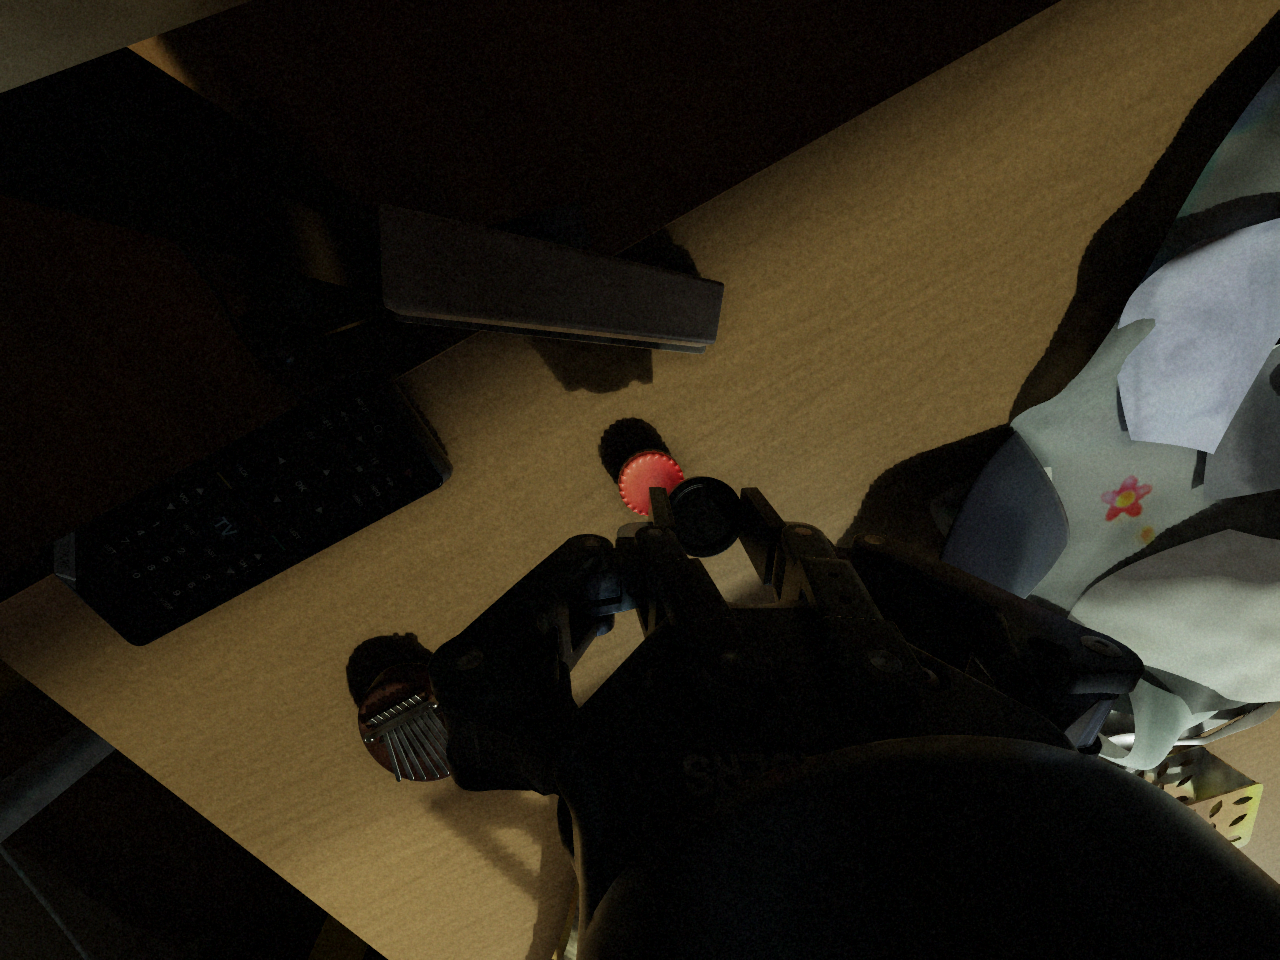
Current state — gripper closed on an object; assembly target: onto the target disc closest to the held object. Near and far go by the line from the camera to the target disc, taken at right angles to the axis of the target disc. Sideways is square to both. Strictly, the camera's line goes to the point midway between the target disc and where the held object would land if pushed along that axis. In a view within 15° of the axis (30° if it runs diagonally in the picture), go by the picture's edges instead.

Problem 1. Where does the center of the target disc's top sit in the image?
(652, 485)

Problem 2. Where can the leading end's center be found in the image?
(700, 515)

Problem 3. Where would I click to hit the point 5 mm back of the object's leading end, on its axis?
(702, 517)

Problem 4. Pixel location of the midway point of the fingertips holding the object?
(700, 509)

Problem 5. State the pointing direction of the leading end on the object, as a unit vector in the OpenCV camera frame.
[-0.04, -0.06, 1.00]

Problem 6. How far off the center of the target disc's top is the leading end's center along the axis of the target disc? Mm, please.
34.2 mm

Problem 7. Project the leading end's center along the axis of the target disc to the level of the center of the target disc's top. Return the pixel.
(683, 489)

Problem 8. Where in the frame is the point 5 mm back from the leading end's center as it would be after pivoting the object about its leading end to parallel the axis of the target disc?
(703, 519)

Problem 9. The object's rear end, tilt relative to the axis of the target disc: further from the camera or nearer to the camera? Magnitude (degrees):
nearer, 13°

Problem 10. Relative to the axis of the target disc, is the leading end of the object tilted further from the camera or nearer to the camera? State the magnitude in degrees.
further, 13°

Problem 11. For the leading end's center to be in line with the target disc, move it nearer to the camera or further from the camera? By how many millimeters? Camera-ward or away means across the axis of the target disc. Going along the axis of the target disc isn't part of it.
nearer, 9.4 mm

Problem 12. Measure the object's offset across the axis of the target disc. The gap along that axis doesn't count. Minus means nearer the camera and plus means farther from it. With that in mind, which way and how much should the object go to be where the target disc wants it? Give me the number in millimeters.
-9.4 mm
